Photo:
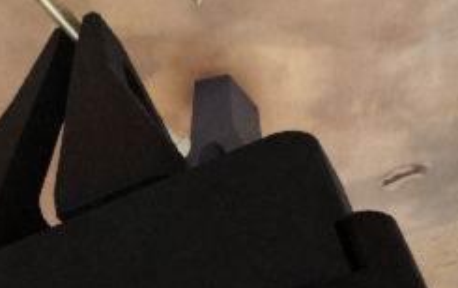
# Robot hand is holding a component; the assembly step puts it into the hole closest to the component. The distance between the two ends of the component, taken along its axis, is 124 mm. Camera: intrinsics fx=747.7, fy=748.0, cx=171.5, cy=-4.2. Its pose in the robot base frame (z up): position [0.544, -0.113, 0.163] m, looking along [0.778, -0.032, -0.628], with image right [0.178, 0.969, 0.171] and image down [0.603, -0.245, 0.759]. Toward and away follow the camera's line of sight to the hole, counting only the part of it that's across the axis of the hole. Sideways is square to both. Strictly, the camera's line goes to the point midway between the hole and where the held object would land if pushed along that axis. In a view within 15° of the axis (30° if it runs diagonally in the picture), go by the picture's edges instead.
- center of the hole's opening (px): [211, 156]
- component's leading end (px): [178, 147]
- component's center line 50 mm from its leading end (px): [106, 65]
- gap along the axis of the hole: 11 mm
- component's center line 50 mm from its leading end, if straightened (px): [94, 76]
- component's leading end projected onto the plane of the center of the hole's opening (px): [193, 159]
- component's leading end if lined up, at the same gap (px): [197, 144]

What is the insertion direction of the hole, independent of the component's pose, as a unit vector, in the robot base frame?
[0.96, 0.27, 0.00]

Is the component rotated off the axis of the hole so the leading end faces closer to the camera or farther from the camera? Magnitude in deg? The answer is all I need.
0°

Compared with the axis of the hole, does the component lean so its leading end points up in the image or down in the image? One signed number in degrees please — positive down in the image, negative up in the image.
5

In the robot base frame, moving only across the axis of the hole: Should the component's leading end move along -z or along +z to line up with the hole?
+z

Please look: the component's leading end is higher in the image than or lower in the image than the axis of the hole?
lower

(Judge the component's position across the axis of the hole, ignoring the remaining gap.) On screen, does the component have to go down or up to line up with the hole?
Up

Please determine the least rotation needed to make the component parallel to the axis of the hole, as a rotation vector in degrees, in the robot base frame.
[-1, 2, 4]

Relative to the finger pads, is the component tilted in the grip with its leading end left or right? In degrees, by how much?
left, 1°

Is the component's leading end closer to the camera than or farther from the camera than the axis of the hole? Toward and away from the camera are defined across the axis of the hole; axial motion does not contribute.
farther

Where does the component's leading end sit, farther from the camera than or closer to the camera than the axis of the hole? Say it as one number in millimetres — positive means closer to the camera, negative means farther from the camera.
-4
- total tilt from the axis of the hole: 5°
